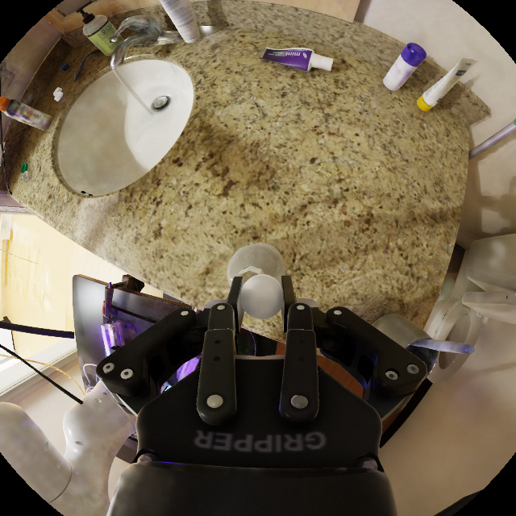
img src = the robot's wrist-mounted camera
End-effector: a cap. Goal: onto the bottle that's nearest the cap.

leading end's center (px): (262, 294)
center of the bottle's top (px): (249, 283)
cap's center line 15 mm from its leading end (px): (261, 297)
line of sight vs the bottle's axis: 13°
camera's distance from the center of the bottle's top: 16.7 cm
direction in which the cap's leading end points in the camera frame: [0.05, 0.04, 1.00]

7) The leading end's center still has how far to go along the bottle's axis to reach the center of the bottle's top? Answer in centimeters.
Can't tell exactly when looking along the axis: about 0.00 to 1.80 cm. A side view would help.
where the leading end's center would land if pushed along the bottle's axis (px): (263, 290)
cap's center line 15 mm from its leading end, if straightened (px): (261, 300)

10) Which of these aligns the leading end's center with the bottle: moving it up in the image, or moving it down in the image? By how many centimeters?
0.53 cm up

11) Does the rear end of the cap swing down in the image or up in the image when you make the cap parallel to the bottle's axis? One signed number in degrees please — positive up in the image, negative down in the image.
-7

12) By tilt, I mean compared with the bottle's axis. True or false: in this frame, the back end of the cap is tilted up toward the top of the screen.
True
